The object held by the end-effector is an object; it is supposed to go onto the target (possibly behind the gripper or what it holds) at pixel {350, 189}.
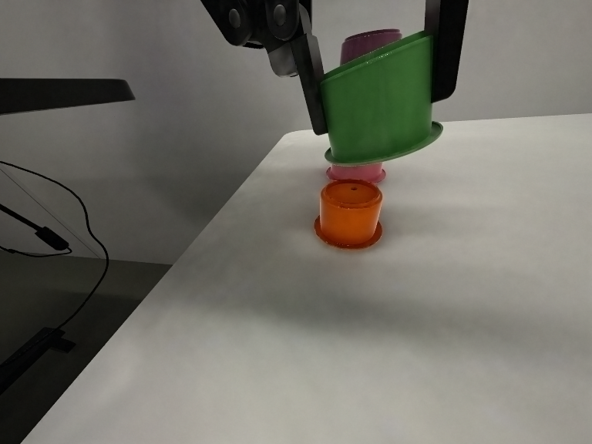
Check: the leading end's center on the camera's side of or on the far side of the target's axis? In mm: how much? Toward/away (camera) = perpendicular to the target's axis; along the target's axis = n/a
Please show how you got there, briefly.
Leading end at (376, 144), target at (350, 189)
Gap along the axis ≈ 31.2 mm
Pushed straight on, it lands at (367, 195)
Its miss has a component of 4.8 px towards the camera
Scale that way ≈ 0.74 px/mm
Offset = 4.8 / 0.74 = 6.5 mm
Final answer: camera's side, 6.5 mm

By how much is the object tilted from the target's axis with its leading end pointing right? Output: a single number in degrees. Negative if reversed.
+14

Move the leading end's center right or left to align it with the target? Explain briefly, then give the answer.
Leading end at (376, 144), target at (350, 189)
Gap along the axis ≈ 31.2 mm
Pushed straight on, it lands at (367, 195)
Its miss has a component of 16.8 px right
Scale that way ≈ 1.6 px/mm
Offset = 16.8 / 1.6 = 10.5 mm
Final answer: left

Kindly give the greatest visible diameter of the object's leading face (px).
120 px

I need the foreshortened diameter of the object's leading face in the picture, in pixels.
34 px

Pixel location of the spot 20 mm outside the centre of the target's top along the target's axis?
(354, 160)

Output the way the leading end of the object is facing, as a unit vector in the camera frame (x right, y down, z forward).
[0.32, 0.78, 0.54]

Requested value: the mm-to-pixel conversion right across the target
1.5

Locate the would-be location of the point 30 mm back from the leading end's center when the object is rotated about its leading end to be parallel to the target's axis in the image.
(389, 70)

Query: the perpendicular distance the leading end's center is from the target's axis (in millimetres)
12.4 mm
